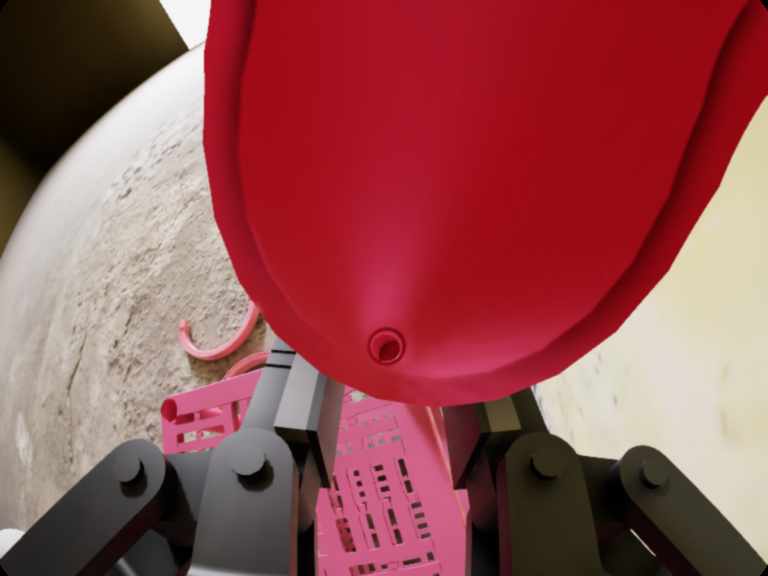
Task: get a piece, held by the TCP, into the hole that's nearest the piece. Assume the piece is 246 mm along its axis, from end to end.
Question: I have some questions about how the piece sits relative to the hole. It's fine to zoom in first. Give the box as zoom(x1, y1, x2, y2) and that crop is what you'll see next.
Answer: zoom(310, 270, 440, 400)
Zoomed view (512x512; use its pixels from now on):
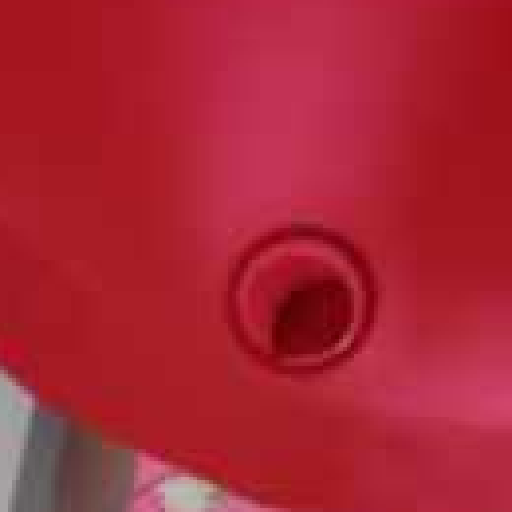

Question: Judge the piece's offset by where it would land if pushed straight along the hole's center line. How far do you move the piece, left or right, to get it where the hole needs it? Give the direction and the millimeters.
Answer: 1 mm left

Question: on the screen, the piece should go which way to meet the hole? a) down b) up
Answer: b

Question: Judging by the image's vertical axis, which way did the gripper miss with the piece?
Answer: Down

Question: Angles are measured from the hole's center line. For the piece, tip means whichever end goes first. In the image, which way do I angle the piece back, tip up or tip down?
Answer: Tip down

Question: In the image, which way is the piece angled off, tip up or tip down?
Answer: Tip up
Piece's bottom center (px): (298, 309)
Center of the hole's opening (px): (301, 298)
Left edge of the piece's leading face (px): (242, 312)
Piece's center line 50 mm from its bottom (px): (304, 289)
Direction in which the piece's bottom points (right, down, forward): [-0.01, 0.23, 0.97]
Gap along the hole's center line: 7 mm
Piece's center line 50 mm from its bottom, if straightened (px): (210, 195)
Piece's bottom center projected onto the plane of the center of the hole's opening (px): (307, 320)
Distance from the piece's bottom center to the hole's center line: 4 mm
